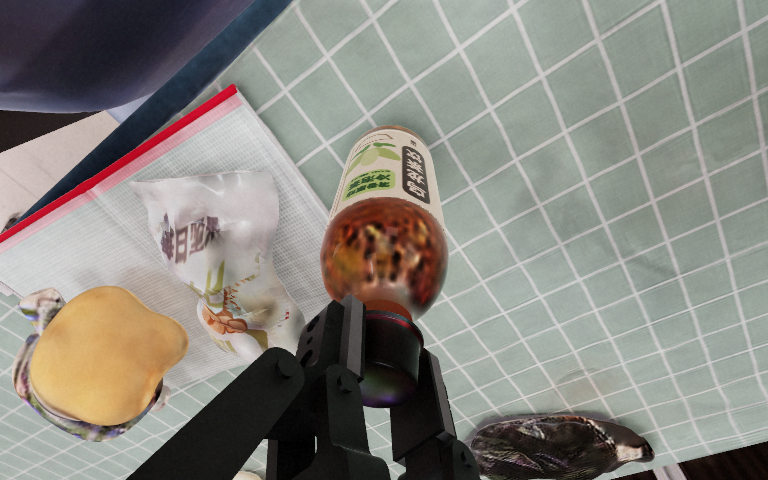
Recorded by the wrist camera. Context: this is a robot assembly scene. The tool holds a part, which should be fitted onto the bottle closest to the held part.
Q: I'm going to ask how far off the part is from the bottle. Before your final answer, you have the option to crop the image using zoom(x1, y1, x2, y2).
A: zoom(320, 270, 470, 420)
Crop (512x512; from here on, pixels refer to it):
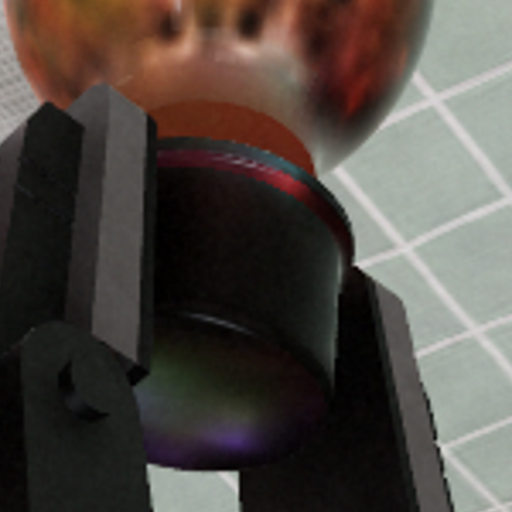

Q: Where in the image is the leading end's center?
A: [207, 233]

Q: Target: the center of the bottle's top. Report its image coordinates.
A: [206, 183]

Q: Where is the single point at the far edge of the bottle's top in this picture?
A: [202, 259]

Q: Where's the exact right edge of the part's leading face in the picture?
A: [354, 251]

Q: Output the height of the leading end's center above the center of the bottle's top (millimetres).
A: 8 mm

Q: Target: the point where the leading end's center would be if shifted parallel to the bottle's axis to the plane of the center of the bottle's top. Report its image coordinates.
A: [210, 181]

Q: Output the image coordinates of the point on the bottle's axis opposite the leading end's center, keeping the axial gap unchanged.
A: [203, 235]

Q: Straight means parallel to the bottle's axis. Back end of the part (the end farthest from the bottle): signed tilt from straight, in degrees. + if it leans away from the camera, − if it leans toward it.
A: 6°

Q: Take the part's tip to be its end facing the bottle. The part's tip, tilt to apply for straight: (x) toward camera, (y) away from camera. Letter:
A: y

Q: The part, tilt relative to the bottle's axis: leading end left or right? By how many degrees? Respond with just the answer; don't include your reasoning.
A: right, 4 degrees

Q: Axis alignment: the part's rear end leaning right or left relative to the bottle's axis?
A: left

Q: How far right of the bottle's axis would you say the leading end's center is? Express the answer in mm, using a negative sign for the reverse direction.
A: 0

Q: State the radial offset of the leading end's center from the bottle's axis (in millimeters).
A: 1 mm
